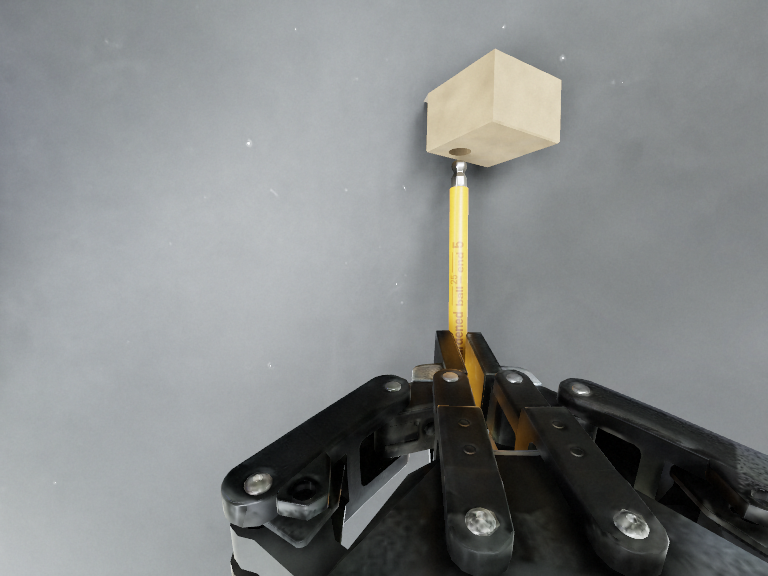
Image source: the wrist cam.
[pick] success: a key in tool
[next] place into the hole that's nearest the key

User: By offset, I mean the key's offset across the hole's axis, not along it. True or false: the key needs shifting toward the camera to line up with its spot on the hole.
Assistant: True
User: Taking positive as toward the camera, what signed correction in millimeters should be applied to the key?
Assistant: +4.8 mm
